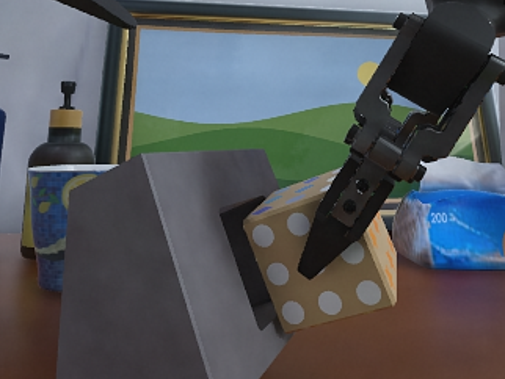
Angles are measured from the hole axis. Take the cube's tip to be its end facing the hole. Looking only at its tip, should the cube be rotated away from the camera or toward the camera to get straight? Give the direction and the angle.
Away from the camera, 2°

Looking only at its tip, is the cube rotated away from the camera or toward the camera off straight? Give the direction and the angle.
Toward the camera, 2°

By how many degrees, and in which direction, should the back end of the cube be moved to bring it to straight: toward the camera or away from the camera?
2°, toward the camera

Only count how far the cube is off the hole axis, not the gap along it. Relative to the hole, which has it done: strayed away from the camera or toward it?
away

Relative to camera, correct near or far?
Near

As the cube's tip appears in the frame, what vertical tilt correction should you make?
Tip tilted down

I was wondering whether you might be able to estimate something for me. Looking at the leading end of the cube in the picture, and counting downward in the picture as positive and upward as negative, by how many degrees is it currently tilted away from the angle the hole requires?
-3°

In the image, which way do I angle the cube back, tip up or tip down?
Tip down

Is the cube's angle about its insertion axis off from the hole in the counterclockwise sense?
Yes.

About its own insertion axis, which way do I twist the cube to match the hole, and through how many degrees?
Clockwise, through 10 degrees.

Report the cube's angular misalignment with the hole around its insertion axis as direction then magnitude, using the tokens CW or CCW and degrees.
CCW 10

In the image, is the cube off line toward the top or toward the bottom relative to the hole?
Toward the bottom

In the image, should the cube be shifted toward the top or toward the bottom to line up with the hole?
Toward the top

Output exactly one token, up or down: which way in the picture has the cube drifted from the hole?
down
